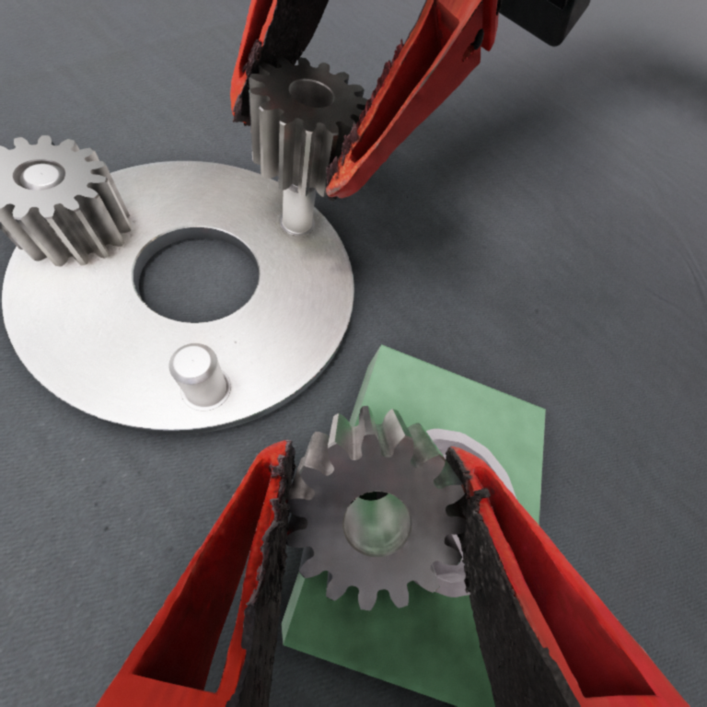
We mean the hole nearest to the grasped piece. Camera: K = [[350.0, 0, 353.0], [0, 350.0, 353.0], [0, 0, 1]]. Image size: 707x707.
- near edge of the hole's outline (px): (388, 518)
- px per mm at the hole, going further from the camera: 2.7
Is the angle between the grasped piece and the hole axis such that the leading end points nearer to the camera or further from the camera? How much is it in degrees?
further, 16.9 degrees
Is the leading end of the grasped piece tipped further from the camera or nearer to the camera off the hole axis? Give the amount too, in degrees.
further, 16.9 degrees
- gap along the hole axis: 12 mm
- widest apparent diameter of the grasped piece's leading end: 142 px
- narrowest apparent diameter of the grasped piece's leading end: 137 px
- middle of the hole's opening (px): (450, 505)
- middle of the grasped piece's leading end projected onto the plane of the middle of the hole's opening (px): (362, 479)
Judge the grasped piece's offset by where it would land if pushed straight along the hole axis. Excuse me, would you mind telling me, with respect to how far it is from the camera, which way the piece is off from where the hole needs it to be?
Too near the camera
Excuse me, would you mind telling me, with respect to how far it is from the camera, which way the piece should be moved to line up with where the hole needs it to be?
Farther from the camera
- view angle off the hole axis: 26.0 degrees
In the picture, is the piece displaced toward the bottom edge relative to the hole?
No
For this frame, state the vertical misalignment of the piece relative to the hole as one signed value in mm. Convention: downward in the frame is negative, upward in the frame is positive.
+13 mm
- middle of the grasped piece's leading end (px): (371, 475)
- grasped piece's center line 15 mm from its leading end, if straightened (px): (385, 469)
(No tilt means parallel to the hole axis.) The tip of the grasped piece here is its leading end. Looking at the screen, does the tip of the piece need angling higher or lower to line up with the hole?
Lower
